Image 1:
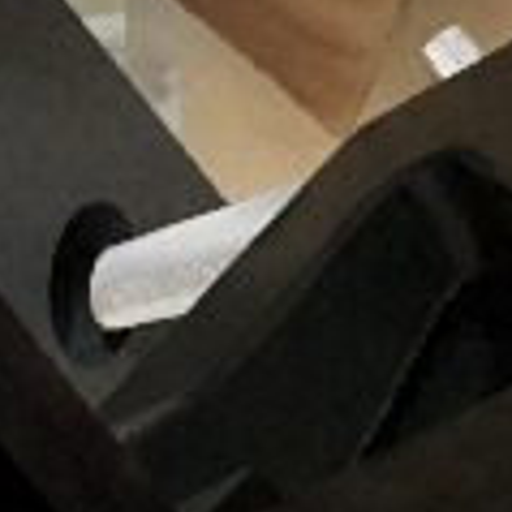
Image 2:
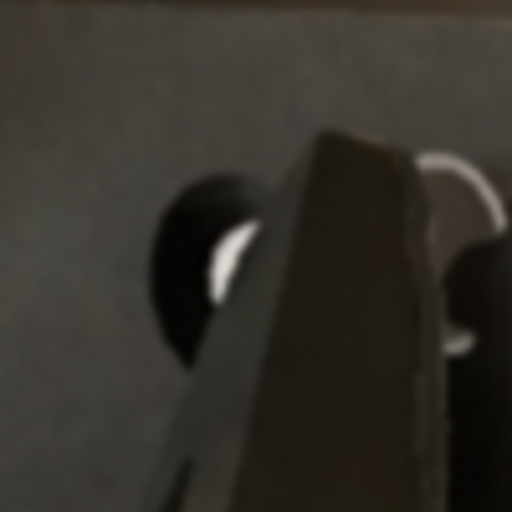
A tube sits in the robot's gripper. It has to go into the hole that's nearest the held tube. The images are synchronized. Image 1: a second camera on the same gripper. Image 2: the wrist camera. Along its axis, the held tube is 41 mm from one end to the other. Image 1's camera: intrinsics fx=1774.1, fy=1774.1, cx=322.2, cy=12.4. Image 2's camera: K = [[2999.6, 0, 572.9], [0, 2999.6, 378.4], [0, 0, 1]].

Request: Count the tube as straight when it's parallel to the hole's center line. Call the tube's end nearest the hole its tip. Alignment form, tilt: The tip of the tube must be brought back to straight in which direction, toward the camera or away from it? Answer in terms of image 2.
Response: The tip must be brought back 15° toward the camera.
